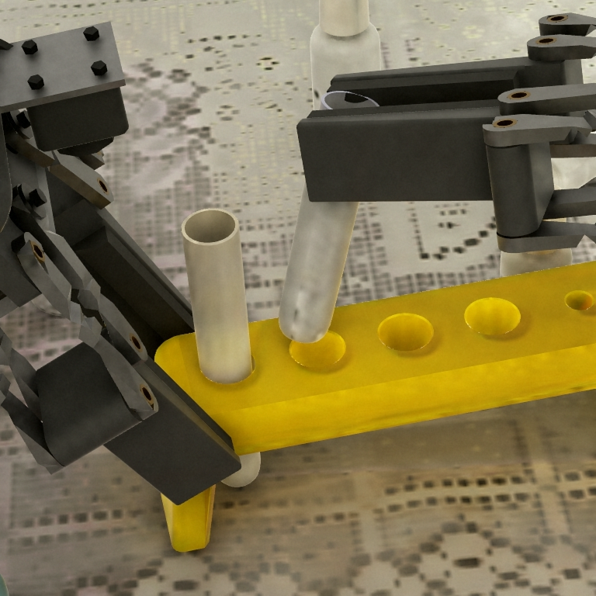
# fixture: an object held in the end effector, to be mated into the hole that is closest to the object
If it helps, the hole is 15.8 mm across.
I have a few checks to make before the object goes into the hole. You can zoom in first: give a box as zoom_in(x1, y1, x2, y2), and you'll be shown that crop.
zoom_in(200, 180, 480, 460)
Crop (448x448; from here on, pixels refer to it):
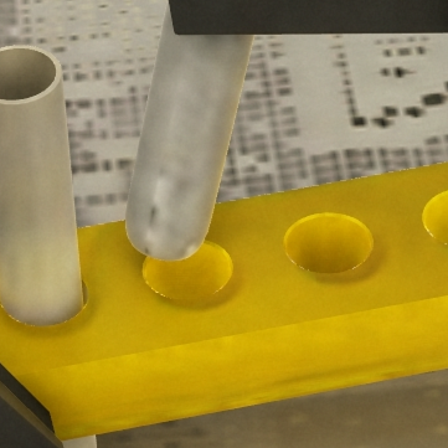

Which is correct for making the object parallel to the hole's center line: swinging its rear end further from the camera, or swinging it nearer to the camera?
nearer

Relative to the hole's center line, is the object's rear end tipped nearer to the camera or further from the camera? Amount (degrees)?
11 deg further

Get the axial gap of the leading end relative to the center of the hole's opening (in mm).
5

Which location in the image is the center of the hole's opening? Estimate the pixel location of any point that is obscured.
[187, 268]

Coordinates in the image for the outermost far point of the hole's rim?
[185, 239]

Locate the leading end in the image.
[161, 246]

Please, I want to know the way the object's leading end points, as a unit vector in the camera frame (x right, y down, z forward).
[-0.18, 0.85, 0.50]

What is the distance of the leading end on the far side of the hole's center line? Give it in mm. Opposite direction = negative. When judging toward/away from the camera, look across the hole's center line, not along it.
1

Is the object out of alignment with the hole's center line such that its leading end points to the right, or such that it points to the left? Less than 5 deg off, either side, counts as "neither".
left

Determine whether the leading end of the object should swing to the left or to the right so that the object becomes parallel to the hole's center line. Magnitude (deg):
13 deg right

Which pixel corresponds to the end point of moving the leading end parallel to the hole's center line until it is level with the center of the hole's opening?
[162, 266]
